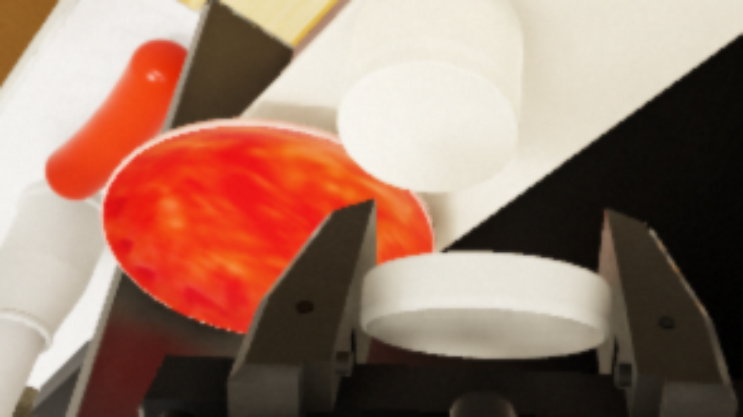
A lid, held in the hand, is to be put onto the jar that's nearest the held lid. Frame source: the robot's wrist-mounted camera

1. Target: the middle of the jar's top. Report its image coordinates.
(428,132)

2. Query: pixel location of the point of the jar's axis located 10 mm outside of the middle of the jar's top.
(424,166)

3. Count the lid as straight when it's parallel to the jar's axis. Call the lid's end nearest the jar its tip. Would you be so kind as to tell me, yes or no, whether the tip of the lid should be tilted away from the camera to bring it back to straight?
Yes

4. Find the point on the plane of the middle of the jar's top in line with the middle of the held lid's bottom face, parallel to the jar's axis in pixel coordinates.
(494,126)

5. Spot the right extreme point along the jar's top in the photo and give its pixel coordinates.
(519,140)

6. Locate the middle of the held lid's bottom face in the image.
(487,287)

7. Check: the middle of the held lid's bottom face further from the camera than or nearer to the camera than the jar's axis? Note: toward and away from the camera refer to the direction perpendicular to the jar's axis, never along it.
Nearer

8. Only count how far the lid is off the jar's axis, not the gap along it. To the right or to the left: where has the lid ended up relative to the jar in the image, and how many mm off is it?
To the right, 14.2 mm

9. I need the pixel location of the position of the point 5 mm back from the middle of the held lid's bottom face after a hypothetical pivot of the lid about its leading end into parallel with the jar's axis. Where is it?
(486,310)

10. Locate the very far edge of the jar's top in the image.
(425,193)

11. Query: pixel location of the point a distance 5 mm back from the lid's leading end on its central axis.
(485,314)

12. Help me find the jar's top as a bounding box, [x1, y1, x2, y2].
[338, 63, 517, 193]

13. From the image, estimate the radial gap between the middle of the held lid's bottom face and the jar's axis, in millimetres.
14.6
